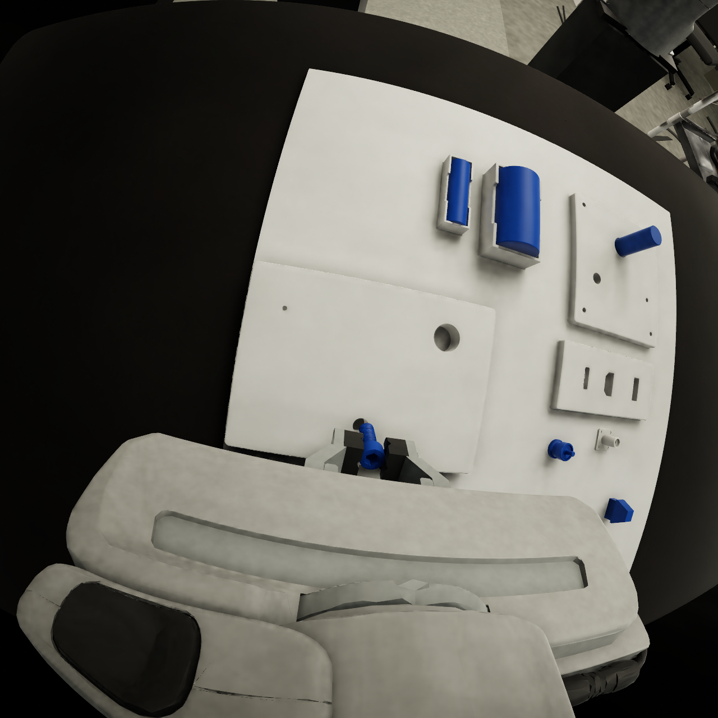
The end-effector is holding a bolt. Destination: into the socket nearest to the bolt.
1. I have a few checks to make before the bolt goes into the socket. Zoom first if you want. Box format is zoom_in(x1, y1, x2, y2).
zoom_in(320, 380, 420, 480)
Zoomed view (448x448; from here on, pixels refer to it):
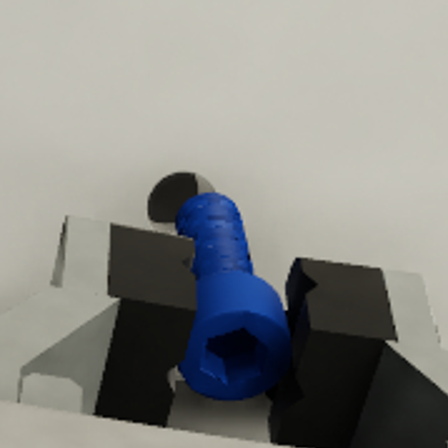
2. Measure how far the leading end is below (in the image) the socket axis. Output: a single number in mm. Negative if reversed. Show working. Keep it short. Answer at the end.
Leading end at [208, 220], socket at [182, 208]
Gap along the axis ≈ 6.5 mm
Pushed straight in, it lands at [199, 212]
Its miss has a component of 4.4 px toward the bottom of the picture
Scale that way ≈ 7.73 px/mm
Offset = 4.4 / 7.73 = 0.6 mm
So: 0.6
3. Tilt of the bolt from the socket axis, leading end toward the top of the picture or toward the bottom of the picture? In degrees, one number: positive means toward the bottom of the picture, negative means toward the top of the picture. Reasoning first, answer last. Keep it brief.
Leading end at [208, 220]
20 mm back along its center line: [226, 315]
If it were straight, that would be at [240, 250]
The difference has a component of 67.4 px toward the bottom of the picture
At about 8.64 px/mm, that's 67.4 / 8.64 = 7.8 mm
Its tail end leans asin(7.8 / 20) = 23° that way, so its leading end points toward the top of the picture
So: -23
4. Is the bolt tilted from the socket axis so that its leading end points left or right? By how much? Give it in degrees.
3° right
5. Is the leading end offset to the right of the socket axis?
yes
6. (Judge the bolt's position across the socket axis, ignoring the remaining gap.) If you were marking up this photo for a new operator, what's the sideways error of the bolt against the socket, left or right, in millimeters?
Right, 2.1 mm
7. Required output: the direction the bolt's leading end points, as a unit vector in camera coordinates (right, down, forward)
[-0.09, -0.37, 0.92]
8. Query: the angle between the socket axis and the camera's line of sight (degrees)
13
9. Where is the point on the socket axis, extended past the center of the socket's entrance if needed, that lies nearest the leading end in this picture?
[191, 216]
